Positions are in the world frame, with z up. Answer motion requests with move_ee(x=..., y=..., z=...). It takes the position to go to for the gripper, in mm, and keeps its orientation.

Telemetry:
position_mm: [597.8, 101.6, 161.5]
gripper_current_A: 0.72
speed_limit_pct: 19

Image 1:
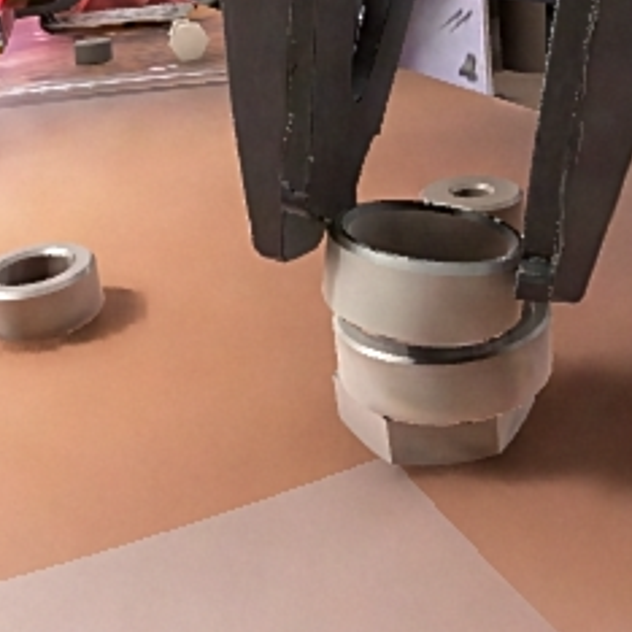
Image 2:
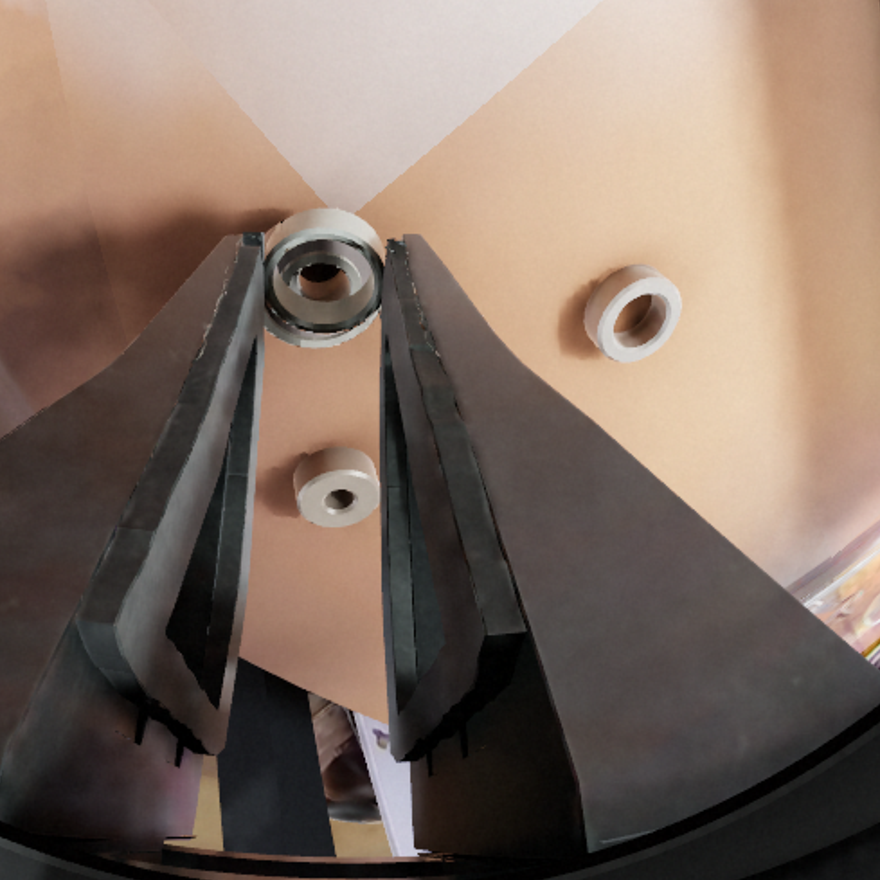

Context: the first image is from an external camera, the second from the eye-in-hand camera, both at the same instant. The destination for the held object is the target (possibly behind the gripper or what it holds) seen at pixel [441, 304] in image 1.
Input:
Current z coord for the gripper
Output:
161.5
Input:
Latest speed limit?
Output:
19%
